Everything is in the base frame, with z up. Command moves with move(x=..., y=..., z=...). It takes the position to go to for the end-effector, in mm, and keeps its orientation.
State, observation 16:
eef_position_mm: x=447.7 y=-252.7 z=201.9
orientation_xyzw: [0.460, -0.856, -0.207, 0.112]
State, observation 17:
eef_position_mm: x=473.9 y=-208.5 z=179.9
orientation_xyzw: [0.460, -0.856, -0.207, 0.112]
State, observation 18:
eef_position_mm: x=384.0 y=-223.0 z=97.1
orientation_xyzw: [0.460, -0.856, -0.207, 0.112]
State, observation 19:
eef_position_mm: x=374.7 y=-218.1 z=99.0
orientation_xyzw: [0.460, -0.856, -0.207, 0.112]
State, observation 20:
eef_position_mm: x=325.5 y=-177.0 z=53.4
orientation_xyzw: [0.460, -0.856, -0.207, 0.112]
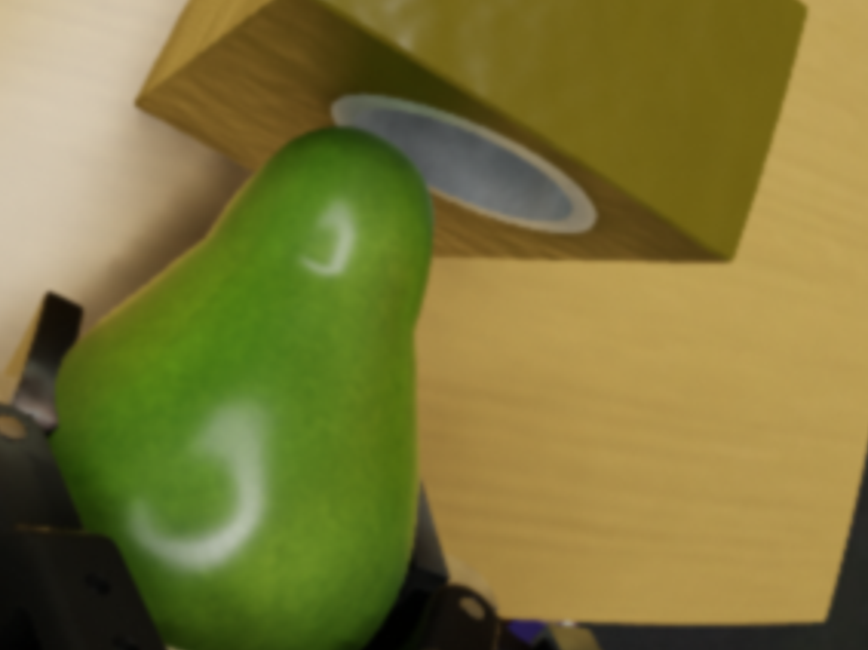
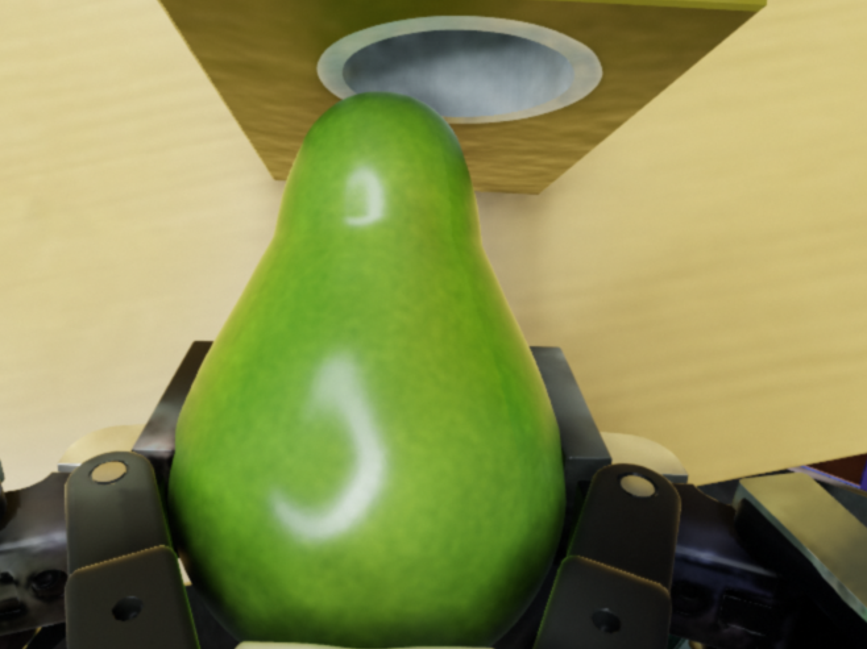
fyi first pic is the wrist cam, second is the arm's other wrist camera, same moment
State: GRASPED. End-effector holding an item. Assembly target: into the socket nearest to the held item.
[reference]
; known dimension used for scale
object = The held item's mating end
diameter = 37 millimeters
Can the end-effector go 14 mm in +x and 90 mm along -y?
move(x=339.5, y=-267.0, z=53.4)
